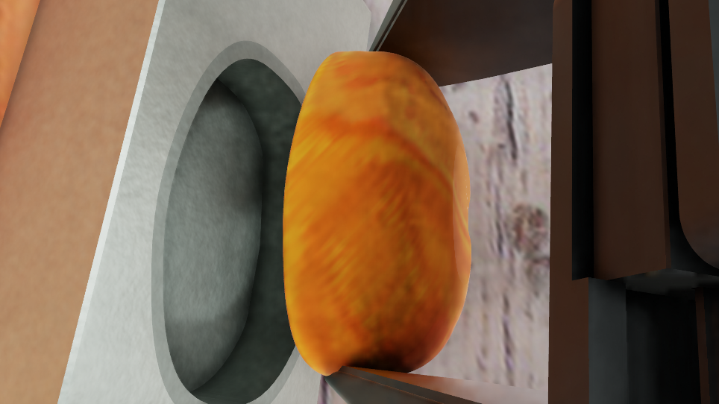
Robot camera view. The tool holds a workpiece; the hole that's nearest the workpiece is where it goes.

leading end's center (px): (343, 212)
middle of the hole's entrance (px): (254, 230)
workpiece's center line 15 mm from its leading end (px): (413, 211)
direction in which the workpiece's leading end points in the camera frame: [-0.91, 0.03, 0.42]
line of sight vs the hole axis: 56 degrees
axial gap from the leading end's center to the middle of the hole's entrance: 15.7 mm
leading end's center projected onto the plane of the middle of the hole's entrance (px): (277, 211)
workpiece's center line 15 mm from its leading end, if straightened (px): (413, 213)

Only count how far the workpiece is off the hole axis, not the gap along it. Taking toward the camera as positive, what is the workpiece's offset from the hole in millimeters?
-8.4 mm

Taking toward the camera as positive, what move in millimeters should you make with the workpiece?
8.4 mm

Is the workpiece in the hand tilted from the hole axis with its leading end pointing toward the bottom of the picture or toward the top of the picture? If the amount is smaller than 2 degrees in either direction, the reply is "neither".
neither

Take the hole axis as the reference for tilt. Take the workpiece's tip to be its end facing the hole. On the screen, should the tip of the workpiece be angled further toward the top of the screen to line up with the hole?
Yes
